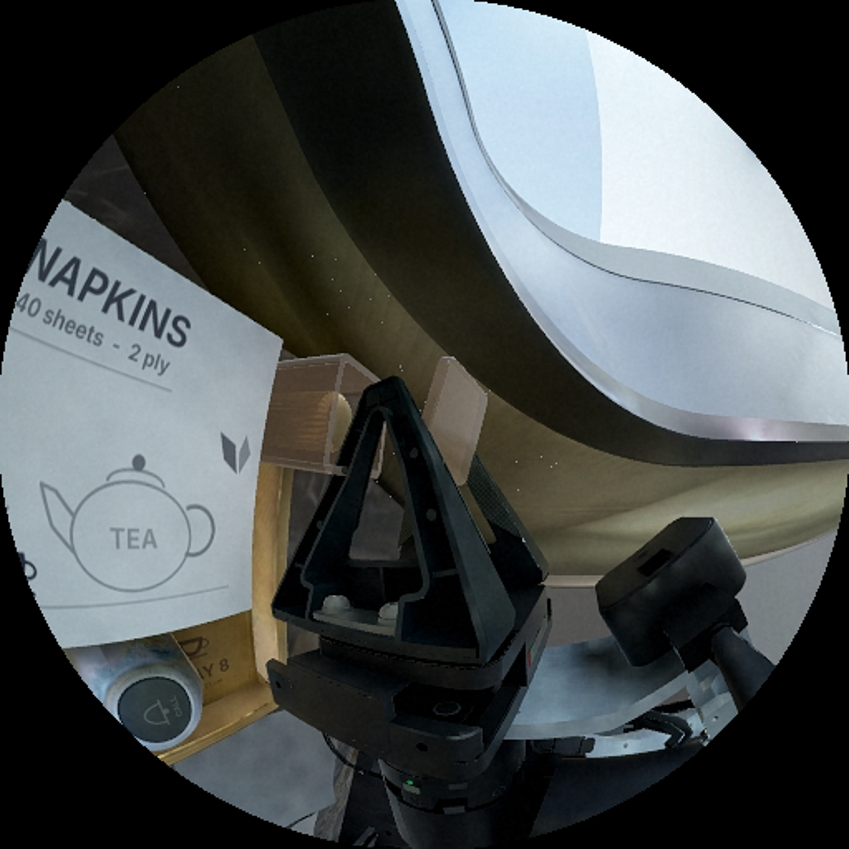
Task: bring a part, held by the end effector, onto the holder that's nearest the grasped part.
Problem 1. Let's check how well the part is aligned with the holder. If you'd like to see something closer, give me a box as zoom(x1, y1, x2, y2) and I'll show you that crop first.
zoom(300, 320, 520, 540)
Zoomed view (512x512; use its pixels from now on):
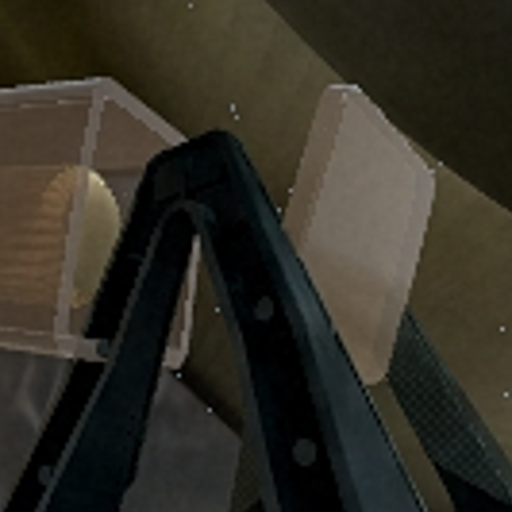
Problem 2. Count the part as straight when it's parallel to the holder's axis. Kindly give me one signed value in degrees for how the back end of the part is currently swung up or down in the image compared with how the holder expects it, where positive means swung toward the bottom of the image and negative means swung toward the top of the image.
+8°
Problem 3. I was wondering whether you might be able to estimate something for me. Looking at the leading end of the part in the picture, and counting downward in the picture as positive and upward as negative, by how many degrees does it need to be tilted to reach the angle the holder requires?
+8°
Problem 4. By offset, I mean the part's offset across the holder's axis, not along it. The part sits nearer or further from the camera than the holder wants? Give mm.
Further, 10.7 mm.
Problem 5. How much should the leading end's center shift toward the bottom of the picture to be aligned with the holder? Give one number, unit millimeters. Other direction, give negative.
-0.6
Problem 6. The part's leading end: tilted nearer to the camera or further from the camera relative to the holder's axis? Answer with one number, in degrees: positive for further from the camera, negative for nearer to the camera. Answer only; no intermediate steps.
15
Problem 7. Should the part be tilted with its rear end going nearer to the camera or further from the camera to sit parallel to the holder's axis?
Further
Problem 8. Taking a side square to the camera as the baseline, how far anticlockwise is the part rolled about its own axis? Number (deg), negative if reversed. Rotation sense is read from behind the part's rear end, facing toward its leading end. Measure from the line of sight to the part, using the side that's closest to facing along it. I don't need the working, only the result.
-11
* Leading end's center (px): (349, 247)
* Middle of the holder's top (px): (145, 237)
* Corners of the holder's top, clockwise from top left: (97, 65), (211, 157), (187, 370), (51, 356)
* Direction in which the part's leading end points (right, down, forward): [-0.83, -0.16, 0.53]
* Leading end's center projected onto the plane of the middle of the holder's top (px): (177, 242)
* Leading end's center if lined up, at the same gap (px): (332, 243)
